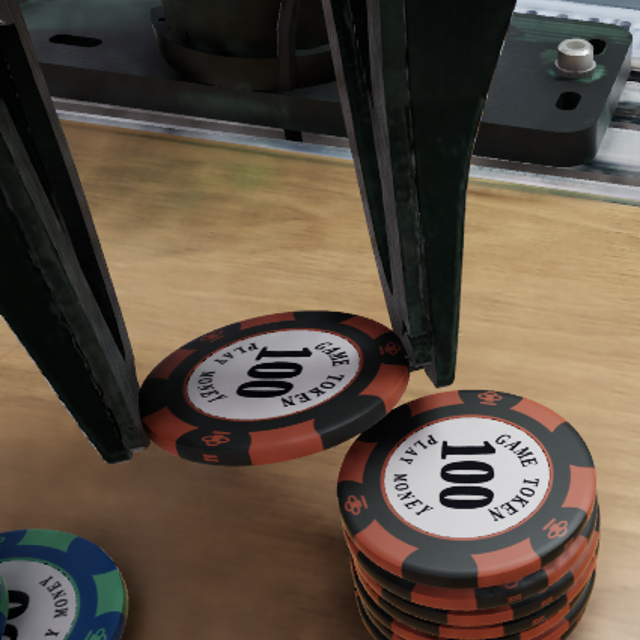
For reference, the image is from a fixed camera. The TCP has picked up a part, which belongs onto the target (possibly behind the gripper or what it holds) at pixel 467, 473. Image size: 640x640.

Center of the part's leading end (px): (279, 389)
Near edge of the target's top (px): (492, 573)
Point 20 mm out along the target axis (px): (459, 373)
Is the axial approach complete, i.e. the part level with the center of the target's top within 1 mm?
No
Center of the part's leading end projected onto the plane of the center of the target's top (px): (291, 434)
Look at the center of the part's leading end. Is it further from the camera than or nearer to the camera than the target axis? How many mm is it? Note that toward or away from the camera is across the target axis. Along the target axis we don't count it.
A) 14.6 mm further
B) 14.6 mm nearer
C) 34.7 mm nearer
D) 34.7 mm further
A
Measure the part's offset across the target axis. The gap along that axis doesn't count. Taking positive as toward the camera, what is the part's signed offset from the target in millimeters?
-14.6 mm
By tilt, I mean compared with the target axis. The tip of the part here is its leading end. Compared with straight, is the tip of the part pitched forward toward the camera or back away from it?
The tip is pitched forward toward the camera.
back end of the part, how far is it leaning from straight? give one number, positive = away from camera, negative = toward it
+10°
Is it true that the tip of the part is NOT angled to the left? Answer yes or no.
yes
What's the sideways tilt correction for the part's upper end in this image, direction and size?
Right, 2°
